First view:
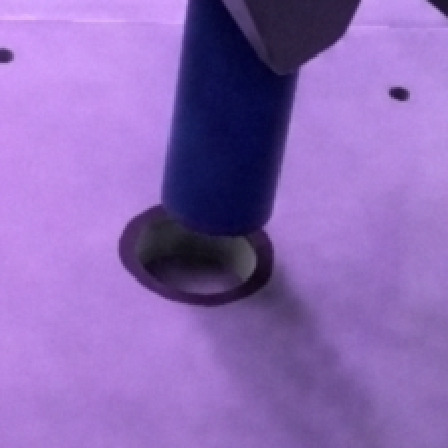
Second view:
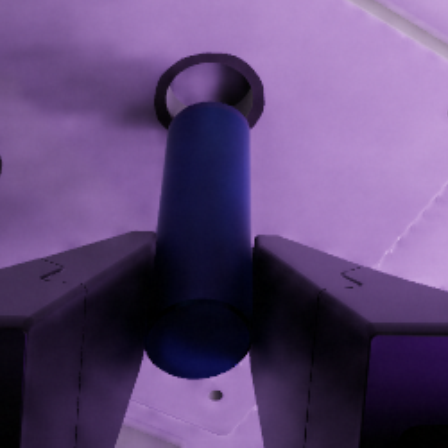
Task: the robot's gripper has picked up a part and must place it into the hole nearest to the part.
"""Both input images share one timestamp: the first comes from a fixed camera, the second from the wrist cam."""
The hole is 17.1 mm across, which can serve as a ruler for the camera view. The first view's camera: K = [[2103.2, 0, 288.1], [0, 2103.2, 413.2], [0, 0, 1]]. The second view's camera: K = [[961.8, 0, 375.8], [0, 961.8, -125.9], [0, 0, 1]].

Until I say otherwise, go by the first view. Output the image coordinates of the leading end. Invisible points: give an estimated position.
(216, 203)

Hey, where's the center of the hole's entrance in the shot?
(197, 252)

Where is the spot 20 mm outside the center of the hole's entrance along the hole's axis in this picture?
(213, 140)

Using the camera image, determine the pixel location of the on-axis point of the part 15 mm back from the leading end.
(231, 116)

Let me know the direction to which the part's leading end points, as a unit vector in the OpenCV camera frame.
[-0.15, 0.70, 0.70]

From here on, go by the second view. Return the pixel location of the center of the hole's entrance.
(209, 99)

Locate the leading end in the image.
(209, 134)

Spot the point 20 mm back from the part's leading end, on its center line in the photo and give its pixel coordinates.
(205, 205)

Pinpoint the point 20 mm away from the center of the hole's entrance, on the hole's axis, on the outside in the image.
(205, 163)

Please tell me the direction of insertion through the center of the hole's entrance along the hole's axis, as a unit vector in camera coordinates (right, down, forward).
[-0.13, -0.36, 0.92]

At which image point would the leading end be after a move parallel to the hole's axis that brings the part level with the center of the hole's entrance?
(210, 110)

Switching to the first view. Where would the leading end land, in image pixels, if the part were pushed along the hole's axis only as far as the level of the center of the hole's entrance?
(210, 244)

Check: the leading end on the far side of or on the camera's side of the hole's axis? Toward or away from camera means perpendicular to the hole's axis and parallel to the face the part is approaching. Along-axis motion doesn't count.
Far side

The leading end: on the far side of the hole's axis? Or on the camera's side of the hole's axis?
Far side

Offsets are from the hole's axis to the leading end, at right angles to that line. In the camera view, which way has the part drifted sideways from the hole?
To the right

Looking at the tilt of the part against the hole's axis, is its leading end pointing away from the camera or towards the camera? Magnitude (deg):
1° towards
